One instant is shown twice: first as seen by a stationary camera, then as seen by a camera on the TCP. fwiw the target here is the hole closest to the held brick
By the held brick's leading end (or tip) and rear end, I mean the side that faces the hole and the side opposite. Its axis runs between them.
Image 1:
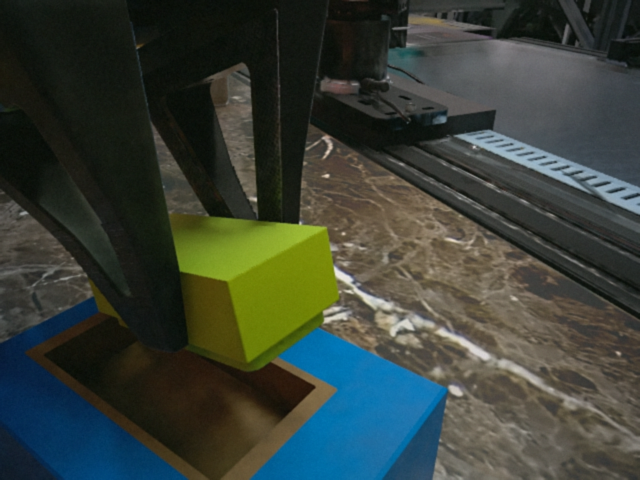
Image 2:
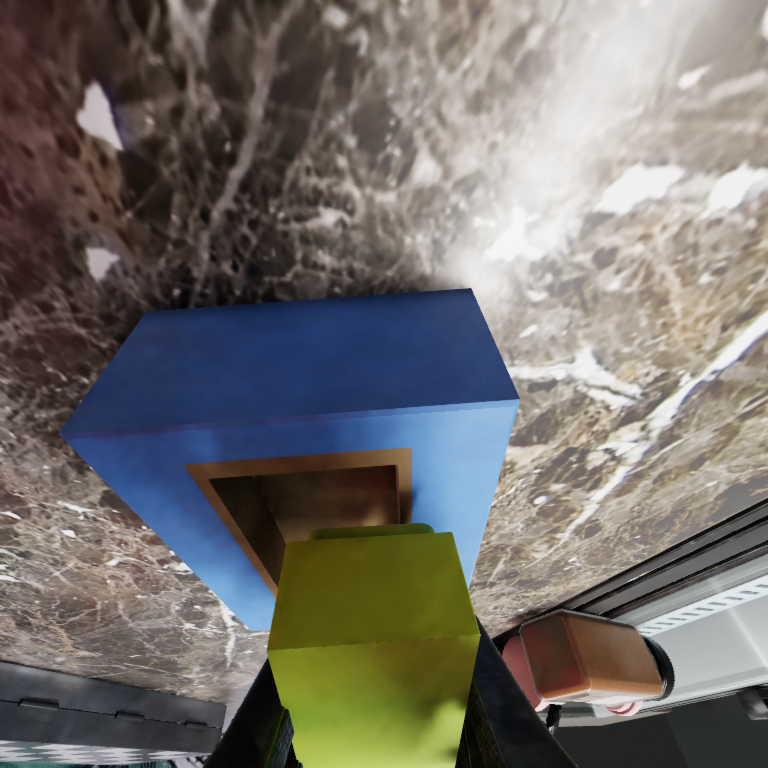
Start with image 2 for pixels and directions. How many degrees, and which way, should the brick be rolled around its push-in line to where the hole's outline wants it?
3° counterclockwise.
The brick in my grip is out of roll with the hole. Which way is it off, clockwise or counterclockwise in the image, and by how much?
Clockwise, by 3°.
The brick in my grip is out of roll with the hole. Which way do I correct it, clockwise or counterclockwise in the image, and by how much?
Counterclockwise, by 3°.
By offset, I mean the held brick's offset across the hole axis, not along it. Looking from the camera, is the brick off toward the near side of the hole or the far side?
Far side
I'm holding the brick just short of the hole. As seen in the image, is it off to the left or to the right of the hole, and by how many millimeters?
To the right, 11 mm
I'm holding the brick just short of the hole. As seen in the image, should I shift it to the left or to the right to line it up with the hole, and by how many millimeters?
To the left, 11 mm
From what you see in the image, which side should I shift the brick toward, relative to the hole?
The left
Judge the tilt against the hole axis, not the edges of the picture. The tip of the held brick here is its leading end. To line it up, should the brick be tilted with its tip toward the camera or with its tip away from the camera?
Tilt it 15° with its tip toward the camera.
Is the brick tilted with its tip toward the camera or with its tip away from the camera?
It's tilted 15° with its tip away from the camera.
